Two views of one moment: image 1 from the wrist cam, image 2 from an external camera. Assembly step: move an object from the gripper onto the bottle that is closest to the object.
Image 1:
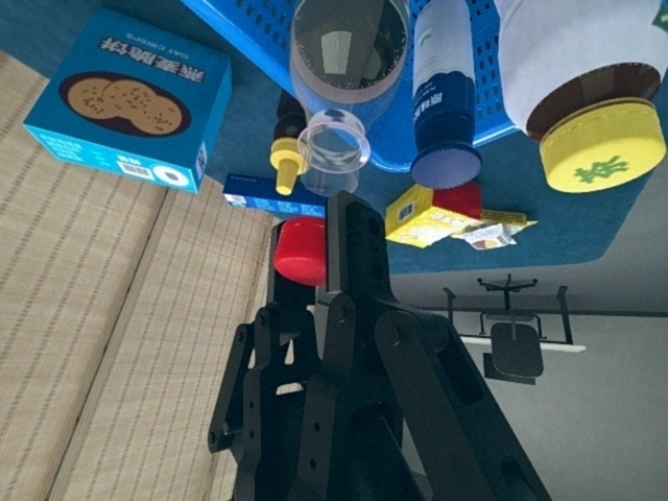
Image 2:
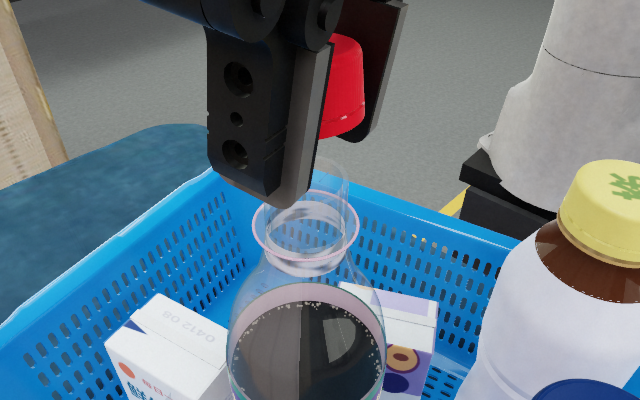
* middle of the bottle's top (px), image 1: x=329, y=182
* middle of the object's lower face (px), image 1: x=317, y=237
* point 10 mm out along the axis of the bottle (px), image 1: x=326, y=202
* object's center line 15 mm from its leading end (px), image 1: x=310, y=269
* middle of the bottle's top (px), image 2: x=305, y=178
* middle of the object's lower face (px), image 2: x=302, y=116
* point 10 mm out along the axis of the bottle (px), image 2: x=305, y=149
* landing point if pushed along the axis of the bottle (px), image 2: x=303, y=192
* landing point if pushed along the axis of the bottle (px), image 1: x=324, y=189
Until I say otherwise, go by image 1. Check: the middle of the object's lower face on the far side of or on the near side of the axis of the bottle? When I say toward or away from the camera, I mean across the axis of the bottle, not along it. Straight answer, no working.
far side
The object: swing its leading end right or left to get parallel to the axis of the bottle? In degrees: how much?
left, 3.2°
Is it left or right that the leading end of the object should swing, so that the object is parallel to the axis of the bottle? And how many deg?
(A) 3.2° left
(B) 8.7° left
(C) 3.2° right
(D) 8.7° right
A
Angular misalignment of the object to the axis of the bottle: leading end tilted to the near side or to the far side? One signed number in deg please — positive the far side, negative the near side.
8.0
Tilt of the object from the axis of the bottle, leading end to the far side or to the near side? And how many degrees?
far side, 8.0°
